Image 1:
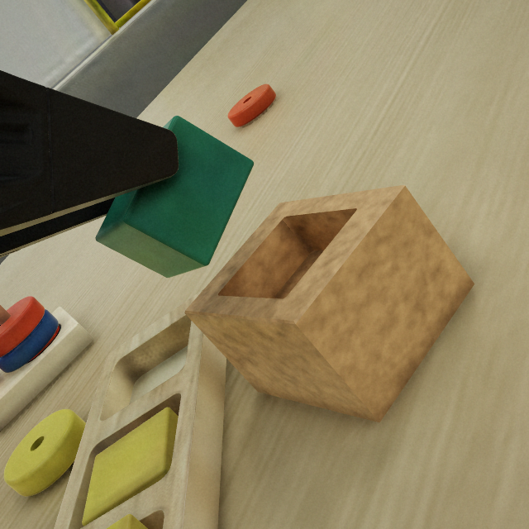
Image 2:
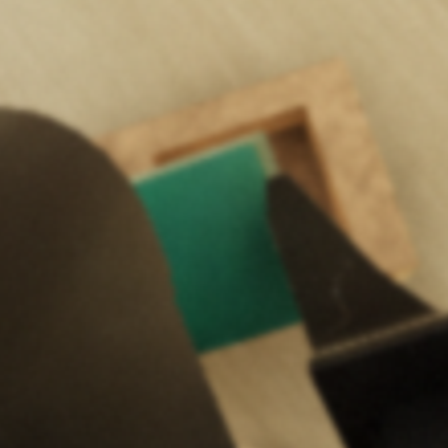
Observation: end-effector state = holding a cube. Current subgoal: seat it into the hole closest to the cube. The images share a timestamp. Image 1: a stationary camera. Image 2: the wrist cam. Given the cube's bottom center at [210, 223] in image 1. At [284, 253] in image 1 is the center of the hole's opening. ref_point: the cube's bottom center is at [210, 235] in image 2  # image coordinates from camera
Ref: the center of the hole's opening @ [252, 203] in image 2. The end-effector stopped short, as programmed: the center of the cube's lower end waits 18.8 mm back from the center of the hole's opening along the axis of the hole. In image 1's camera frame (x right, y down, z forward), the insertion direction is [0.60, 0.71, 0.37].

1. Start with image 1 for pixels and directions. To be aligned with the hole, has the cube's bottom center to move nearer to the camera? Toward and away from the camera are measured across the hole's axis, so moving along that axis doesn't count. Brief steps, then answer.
Bottom at [210, 223], hole at [284, 253]
Gap along the axis ≈ 18.8 mm
Pushed straight in, it lands at [251, 271]
Its miss has a component of 8.0 px further from the camera
Scale that way ≈ 1.3 px/mm
Offset = 8.0 / 1.3 = 6.2 mm
Answer: Yes
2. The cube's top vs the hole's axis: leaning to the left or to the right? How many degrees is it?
Left, 20°
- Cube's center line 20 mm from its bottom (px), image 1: [147, 188]
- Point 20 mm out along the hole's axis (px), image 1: [241, 200]
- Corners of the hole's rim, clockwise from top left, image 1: [284, 216], [358, 208], [284, 299], [216, 295]
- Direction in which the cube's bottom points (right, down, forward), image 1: [0.83, 0.46, 0.33]
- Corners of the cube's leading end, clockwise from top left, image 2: [102, 186], [264, 129], [320, 285], [159, 336]
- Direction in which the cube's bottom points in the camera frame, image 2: [0.18, -0.08, 0.98]
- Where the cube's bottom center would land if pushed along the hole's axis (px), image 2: [217, 248]
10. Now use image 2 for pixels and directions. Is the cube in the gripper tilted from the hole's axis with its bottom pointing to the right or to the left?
Right
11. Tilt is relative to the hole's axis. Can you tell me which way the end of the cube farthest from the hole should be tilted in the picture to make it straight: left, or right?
Right
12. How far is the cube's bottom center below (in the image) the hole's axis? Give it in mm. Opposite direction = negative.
9.6
